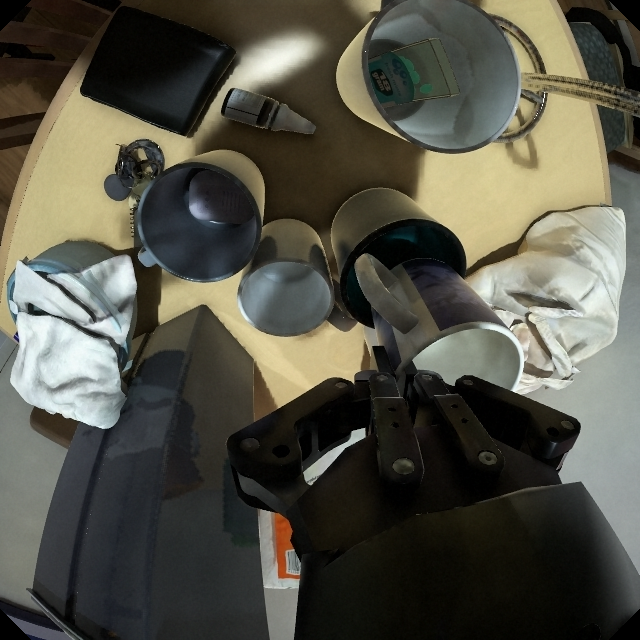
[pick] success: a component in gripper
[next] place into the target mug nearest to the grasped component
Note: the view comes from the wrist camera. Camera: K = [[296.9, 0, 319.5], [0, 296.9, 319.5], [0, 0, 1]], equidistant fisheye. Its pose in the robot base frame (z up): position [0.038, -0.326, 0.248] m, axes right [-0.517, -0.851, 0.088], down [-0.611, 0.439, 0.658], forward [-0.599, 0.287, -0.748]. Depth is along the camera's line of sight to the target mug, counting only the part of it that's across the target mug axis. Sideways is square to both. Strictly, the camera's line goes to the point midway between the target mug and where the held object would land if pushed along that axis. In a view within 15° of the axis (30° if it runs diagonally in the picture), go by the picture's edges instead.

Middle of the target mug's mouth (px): (407, 283)
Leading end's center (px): (419, 304)
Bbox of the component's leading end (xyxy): [371, 257, 463, 344]
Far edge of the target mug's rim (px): (427, 320)
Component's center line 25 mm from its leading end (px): (427, 320)
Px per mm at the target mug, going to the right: 1.3
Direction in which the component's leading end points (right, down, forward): [0.03, -0.51, 0.86]
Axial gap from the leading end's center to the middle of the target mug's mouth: 10.2 mm
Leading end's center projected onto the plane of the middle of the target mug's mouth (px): (414, 296)
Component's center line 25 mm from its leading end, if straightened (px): (430, 325)

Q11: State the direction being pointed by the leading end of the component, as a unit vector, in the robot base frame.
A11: [-0.23, 0.00, -0.97]

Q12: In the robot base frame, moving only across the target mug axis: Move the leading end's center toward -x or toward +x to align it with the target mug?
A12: +x

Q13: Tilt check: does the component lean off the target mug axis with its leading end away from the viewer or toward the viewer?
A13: Away

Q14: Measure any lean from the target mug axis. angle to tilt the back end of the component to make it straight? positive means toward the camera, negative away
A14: -13.0°

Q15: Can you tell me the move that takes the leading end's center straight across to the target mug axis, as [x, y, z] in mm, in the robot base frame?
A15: [15.4, 0.9, 0.0]

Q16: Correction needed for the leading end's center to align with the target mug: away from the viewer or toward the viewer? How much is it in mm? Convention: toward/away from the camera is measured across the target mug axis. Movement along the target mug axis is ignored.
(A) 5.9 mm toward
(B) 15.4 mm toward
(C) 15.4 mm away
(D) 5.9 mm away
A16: B

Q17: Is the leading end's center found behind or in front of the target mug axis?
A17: Behind

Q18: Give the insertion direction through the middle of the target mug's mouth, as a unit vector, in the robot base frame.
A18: [0.00, 0.00, -1.00]
